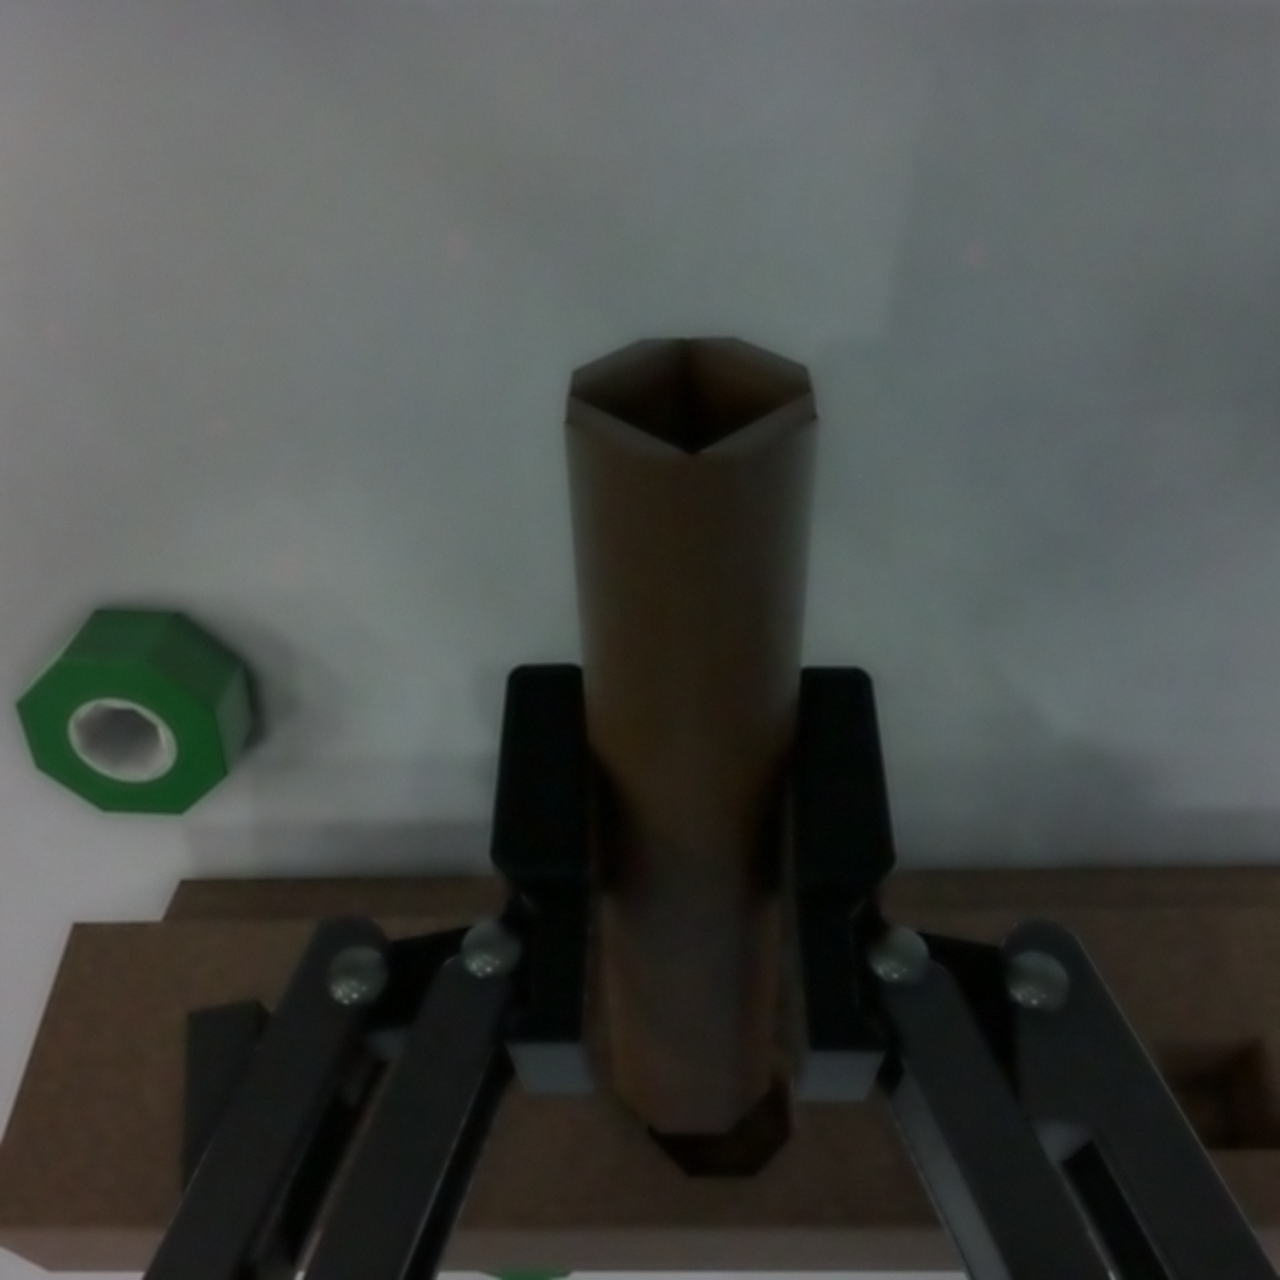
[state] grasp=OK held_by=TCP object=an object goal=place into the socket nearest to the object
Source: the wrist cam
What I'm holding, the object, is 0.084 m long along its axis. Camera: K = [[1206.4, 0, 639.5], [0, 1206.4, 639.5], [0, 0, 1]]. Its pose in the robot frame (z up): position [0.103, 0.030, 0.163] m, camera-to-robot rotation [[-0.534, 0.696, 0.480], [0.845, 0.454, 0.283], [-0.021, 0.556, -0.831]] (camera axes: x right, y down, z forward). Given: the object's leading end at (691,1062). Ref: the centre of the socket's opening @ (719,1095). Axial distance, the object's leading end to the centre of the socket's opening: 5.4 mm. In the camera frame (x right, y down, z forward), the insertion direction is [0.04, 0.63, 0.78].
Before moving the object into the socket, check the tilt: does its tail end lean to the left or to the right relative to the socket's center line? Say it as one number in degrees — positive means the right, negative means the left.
0
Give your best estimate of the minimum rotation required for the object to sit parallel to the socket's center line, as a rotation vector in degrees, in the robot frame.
[-6, 10, 1]
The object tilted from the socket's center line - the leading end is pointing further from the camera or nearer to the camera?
nearer
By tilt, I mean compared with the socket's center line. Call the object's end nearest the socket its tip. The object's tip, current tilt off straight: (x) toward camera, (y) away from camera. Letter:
x
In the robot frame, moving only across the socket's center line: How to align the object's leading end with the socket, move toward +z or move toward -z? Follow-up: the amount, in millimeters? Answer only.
2 mm +z
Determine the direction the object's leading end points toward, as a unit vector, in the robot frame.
[0.83, 0.55, -0.10]
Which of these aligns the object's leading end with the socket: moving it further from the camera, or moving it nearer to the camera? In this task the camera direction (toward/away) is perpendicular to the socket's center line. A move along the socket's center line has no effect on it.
nearer
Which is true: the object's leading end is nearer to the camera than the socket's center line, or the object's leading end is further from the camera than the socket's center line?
further
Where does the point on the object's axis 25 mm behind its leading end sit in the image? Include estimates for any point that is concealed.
(691,925)
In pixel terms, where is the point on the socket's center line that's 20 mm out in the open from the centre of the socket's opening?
(720,1030)
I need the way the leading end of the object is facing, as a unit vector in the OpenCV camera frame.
[0.03, 0.77, 0.64]
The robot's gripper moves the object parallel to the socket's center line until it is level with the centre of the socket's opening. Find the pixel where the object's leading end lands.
(691,1079)
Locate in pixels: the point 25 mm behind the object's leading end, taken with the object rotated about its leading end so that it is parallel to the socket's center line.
(688,970)
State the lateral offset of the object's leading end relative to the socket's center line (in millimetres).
4
